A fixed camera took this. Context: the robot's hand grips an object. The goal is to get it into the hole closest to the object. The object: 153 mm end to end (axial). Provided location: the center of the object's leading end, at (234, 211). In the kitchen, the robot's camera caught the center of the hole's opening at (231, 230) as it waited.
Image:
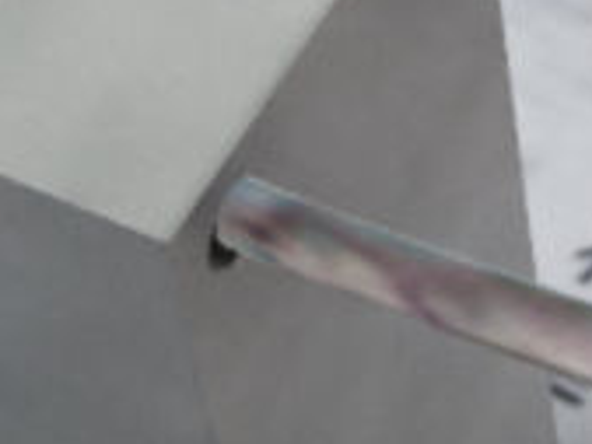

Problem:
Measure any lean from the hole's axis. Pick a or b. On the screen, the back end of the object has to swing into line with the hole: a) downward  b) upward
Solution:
a

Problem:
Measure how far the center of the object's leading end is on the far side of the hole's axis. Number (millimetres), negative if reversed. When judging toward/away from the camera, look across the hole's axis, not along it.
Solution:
-3.9

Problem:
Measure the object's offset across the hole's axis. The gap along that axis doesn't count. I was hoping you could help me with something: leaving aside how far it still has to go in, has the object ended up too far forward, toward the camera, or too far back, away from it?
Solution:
forward

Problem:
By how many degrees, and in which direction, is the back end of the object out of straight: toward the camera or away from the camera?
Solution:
3°, toward the camera

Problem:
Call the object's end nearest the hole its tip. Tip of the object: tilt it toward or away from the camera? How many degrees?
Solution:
Toward, 3°

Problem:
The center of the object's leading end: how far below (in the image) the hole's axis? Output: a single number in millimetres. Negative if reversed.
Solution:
-1.3
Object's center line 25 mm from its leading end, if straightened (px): (572, 349)
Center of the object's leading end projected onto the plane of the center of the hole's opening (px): (217, 204)
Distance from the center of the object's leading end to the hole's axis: 4.1 mm
